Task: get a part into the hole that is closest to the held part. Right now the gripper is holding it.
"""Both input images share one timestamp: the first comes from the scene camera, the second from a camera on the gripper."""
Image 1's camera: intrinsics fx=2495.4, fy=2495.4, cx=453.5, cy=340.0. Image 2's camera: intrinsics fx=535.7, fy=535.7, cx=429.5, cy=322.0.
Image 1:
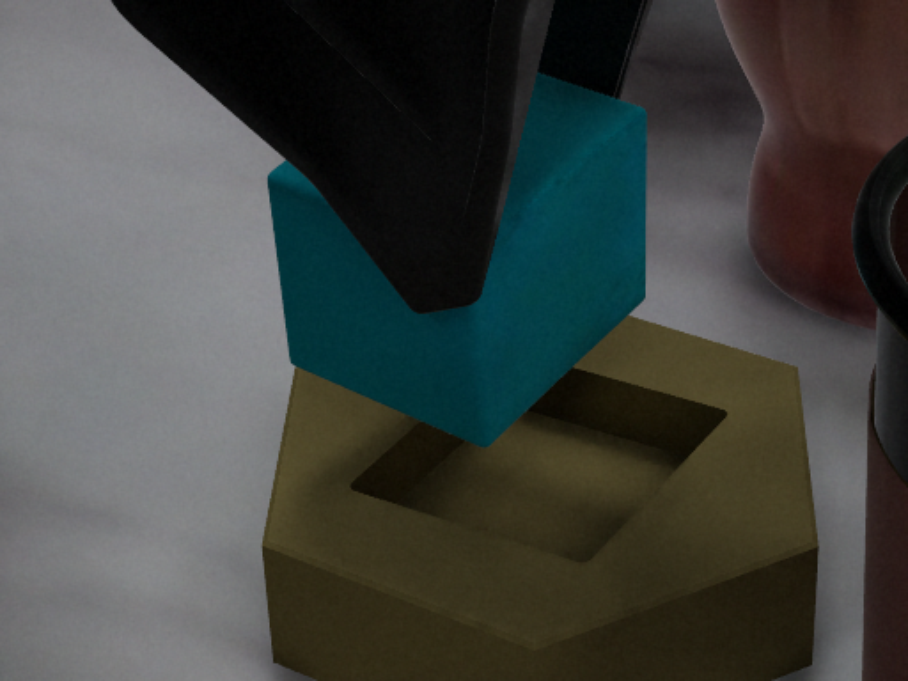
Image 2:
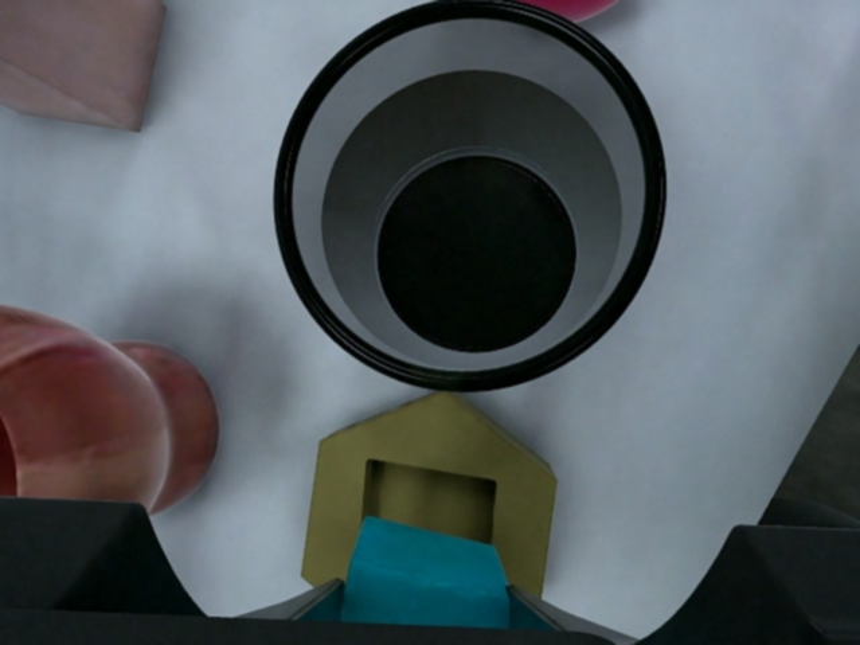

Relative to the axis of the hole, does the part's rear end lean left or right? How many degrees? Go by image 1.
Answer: Left, 2.5 degrees
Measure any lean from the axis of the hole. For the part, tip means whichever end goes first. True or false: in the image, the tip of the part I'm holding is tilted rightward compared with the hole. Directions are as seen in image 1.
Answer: True
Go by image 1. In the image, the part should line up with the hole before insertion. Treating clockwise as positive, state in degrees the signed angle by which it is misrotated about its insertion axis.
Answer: +6.3°
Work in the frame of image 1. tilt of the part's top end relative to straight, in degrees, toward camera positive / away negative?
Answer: +8.3°
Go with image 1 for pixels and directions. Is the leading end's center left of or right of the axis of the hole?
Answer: Left
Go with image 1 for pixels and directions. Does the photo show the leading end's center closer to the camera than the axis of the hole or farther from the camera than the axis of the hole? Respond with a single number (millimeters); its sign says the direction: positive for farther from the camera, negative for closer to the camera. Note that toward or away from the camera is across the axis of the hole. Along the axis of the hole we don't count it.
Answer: 5
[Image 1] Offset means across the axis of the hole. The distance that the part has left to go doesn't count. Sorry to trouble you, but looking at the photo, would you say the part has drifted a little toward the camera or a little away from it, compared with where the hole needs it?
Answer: away
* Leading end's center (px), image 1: (469, 333)
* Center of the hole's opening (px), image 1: (541, 449)
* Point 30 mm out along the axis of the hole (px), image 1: (538, 296)
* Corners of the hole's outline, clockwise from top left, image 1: (346, 486), (507, 342), (729, 412), (580, 571)
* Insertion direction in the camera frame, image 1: [0.04, 0.84, 0.55]
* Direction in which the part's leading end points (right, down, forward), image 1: [0.08, 0.75, 0.66]
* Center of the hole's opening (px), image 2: (425, 529)
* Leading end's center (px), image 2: (419, 590)
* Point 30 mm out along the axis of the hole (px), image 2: (413, 564)
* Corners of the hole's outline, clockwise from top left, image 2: (367, 458), (502, 480), (485, 603), (350, 577)
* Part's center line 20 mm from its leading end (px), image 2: (420, 621)
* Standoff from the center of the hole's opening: 20 mm
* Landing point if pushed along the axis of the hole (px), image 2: (426, 564)
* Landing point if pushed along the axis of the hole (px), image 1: (473, 433)
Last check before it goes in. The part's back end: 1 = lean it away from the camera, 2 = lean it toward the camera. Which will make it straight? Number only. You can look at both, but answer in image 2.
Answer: 1
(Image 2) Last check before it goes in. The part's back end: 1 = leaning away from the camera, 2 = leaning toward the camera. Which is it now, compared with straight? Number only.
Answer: 2
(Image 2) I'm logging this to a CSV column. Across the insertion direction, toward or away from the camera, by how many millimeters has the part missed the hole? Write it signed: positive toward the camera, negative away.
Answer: -12
